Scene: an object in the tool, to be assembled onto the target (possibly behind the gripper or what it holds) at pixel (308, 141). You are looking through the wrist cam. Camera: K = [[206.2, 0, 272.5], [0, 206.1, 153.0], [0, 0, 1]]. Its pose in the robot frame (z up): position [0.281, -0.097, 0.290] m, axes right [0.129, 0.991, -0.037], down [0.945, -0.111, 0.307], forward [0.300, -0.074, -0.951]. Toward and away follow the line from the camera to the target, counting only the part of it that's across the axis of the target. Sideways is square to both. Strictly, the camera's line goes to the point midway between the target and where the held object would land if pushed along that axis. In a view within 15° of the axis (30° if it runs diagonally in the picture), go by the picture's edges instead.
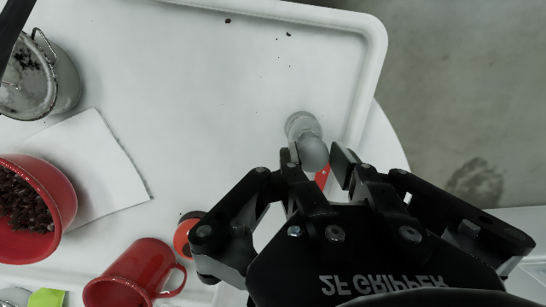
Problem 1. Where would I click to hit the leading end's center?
(310, 154)
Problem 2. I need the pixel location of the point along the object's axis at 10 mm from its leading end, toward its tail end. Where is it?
(313, 159)
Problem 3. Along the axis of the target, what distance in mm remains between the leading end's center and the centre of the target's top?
Can't tell exactly from this far: probably 26 to 48 mm. A closer look would help.
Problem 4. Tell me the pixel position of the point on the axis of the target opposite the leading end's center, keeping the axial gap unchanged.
(312, 150)
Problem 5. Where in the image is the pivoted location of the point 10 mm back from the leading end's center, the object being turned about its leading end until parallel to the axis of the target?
(312, 158)
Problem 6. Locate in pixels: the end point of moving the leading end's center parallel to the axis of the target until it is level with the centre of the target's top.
(306, 144)
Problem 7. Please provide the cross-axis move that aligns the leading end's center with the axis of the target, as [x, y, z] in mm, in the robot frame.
[-3.1, 1.7, 0.0]
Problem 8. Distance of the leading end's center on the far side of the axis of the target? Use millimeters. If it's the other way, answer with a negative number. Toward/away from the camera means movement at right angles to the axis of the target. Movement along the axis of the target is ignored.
+2
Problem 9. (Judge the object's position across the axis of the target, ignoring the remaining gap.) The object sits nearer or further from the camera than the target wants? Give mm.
Further, 2 mm.
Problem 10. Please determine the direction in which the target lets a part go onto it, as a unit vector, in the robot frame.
[0.00, 0.00, -1.00]
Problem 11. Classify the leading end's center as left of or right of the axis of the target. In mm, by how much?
Left, 3 mm
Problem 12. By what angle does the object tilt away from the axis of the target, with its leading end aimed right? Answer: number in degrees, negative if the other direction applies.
0
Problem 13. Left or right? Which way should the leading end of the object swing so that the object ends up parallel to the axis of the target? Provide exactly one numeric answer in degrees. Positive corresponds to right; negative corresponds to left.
0
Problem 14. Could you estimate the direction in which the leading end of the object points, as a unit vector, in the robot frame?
[-0.09, -0.04, -0.99]
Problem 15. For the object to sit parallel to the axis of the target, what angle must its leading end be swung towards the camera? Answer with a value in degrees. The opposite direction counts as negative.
-6
